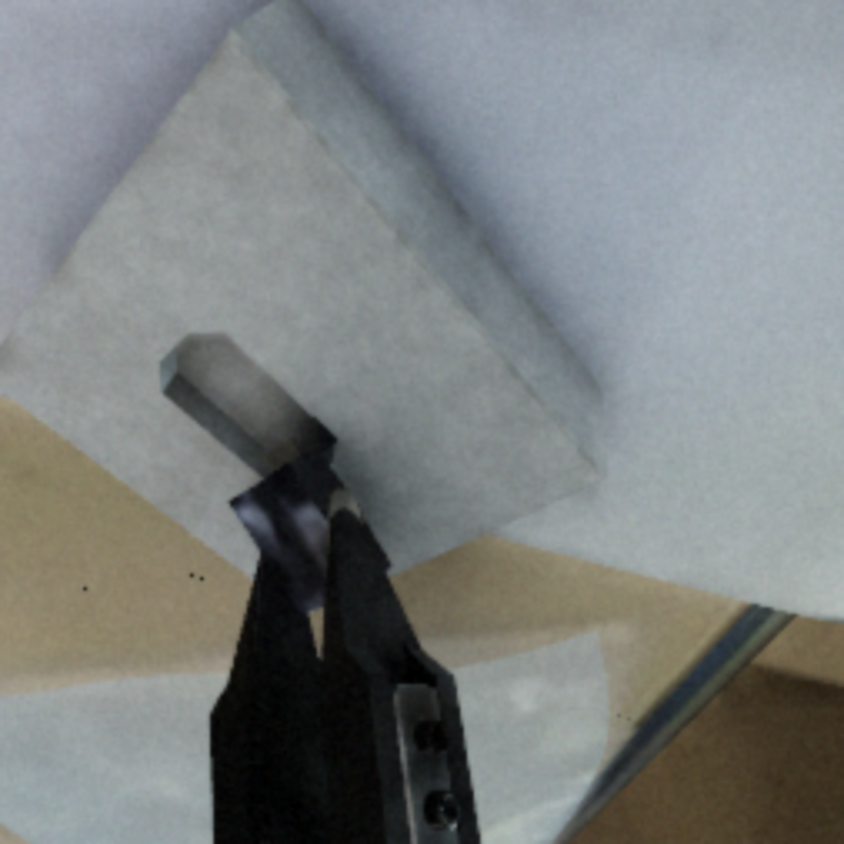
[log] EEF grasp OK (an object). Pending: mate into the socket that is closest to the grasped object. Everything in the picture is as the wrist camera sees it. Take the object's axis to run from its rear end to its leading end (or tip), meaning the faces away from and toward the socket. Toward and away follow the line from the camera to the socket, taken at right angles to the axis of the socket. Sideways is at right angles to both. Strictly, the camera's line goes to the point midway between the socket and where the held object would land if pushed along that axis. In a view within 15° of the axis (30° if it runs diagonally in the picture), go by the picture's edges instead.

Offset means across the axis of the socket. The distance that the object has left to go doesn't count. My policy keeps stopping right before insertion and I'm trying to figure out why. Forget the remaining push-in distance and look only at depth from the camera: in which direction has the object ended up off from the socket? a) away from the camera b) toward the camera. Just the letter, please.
a
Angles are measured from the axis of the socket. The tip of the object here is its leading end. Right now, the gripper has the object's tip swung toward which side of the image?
Right
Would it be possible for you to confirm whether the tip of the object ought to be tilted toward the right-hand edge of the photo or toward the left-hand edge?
It ought to be tilted toward the left-hand edge.
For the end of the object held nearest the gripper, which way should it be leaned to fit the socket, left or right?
right
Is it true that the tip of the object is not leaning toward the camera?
Yes
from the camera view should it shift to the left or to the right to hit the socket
to the left
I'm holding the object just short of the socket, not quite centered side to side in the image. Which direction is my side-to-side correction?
Leftward.
